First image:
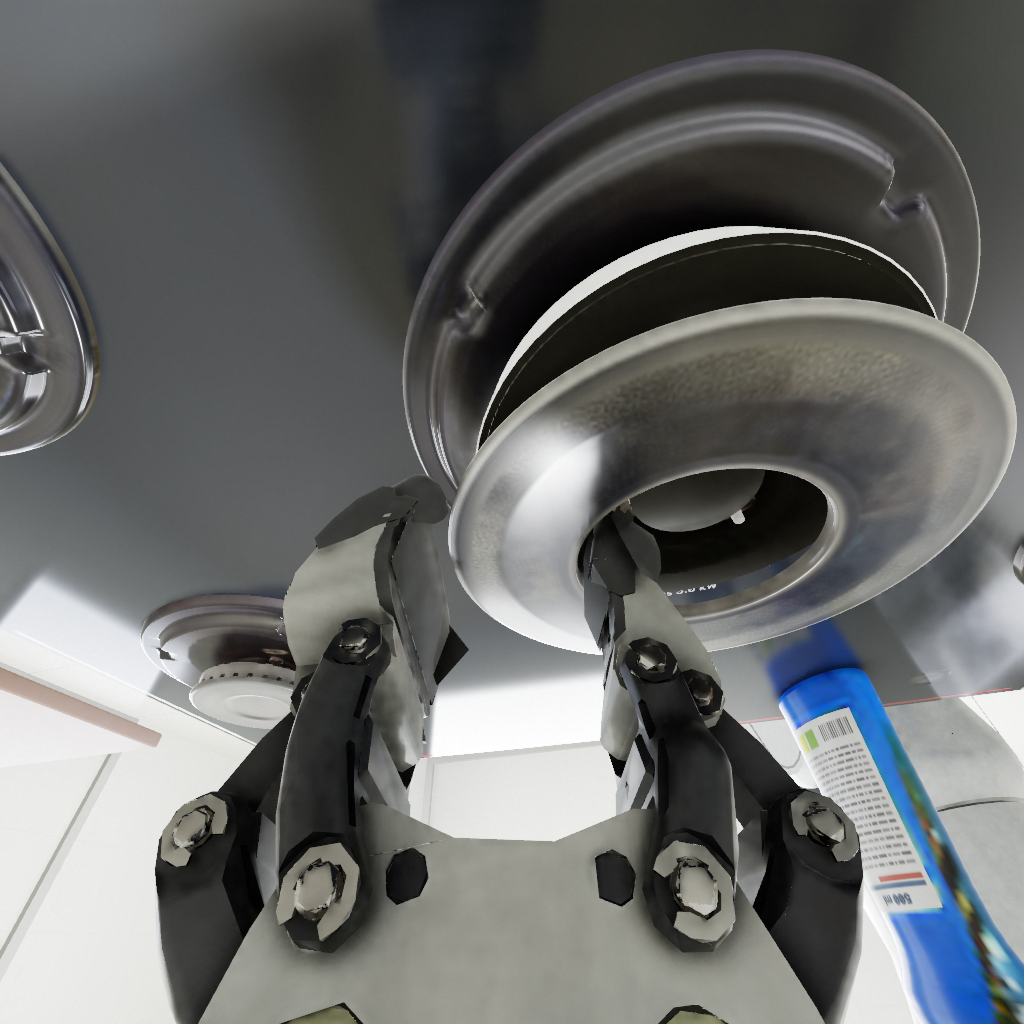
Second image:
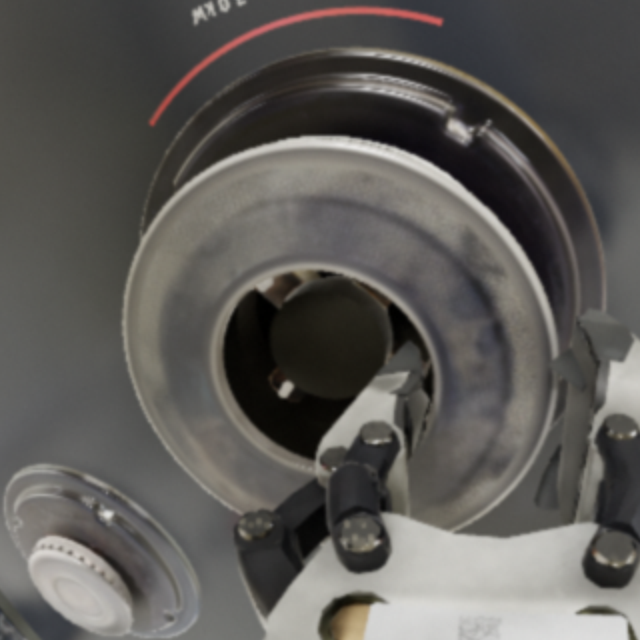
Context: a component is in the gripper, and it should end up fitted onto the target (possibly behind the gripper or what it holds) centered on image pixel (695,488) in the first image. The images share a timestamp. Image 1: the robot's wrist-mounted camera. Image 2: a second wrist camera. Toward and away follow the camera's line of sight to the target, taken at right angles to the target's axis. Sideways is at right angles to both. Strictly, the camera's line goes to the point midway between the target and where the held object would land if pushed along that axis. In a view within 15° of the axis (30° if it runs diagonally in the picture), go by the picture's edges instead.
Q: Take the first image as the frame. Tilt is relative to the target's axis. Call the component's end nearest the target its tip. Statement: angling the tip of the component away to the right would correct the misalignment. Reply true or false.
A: false
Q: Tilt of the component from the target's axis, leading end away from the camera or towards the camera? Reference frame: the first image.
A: Towards
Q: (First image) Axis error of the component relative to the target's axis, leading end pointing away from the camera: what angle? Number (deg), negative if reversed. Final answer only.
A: -2
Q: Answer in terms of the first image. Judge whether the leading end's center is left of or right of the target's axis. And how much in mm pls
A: Left, 6.4 mm
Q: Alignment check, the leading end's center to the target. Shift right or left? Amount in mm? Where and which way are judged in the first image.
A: Right, 6.4 mm
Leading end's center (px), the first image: [694, 545]
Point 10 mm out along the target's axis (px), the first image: [706, 511]
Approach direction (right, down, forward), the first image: [-0.02, -0.72, 0.70]
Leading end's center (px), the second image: [324, 372]
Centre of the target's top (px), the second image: [326, 347]
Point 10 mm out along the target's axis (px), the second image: [317, 361]
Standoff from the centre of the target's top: 20.5 mm
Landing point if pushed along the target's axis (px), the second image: [342, 341]
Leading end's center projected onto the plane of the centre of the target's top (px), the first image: [674, 494]
